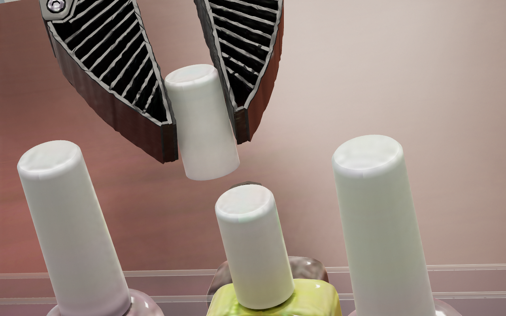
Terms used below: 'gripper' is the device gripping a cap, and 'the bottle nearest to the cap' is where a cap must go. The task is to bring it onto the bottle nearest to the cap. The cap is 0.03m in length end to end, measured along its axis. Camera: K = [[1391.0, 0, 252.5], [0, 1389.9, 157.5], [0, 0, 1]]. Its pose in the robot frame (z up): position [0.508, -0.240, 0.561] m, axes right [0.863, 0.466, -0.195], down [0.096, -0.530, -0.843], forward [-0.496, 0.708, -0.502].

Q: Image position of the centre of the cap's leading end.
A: [212, 168]
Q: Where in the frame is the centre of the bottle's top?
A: [244, 192]
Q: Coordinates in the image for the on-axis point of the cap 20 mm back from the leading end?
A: [197, 105]
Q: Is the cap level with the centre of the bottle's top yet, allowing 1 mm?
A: no
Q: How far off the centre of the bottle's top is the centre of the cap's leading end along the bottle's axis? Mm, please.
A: 11.5 mm
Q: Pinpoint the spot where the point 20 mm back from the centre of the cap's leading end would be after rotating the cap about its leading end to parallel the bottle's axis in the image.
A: [198, 109]
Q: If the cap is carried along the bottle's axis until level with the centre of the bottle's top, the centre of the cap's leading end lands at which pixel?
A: [221, 200]
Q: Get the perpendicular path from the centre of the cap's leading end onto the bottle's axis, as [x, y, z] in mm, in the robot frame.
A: [4.9, 5.6, 0.0]
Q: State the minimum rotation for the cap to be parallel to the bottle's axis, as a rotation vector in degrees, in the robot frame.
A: [7, 5, 0]
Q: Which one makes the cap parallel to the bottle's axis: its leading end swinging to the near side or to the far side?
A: far side
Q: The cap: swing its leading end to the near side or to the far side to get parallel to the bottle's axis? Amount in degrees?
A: 8° to the far side
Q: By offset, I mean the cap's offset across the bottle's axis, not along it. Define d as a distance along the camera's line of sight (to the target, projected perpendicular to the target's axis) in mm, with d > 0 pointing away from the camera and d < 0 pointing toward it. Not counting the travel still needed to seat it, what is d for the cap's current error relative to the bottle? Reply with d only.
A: -1.7
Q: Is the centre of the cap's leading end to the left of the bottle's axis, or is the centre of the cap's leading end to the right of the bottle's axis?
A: left
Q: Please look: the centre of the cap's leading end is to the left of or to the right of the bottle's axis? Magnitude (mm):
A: 7.3 mm left
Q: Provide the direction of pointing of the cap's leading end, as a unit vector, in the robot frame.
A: [0.08, -0.11, -0.99]
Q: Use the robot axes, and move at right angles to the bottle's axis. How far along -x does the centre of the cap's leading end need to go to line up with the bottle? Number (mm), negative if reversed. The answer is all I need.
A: -4.9
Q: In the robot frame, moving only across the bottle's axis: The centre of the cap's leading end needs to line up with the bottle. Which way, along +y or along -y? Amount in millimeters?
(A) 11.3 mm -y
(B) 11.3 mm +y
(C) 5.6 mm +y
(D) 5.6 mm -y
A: C
